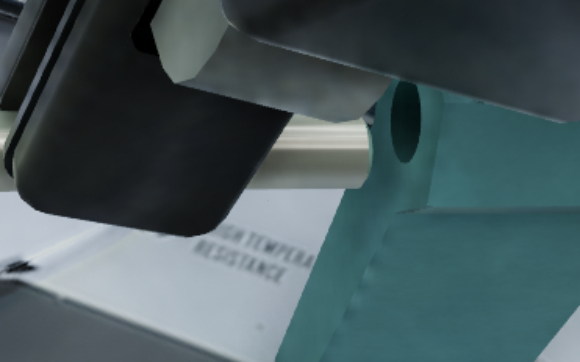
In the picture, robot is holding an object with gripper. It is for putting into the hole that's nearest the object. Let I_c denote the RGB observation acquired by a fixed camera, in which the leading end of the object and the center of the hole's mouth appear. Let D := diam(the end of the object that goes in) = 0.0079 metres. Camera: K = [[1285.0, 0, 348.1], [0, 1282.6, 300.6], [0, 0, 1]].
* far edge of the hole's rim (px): (390, 120)
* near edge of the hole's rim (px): (421, 119)
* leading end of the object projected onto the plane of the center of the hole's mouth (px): (408, 152)
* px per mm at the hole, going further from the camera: 3.2
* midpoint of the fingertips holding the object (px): (103, 164)
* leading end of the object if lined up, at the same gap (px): (361, 119)
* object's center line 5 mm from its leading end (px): (319, 151)
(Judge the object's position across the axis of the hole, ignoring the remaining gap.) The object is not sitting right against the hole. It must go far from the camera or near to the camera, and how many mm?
Far from the camera, by 1.1 mm.
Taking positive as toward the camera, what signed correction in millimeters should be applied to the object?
-1.1 mm
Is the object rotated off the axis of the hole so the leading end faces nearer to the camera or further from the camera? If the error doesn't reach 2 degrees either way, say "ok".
ok
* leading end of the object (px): (363, 151)
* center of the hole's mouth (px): (405, 119)
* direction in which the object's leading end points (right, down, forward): [0.95, -0.03, 0.30]
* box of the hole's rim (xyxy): [390, 75, 421, 163]
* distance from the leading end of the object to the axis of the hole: 3.7 mm
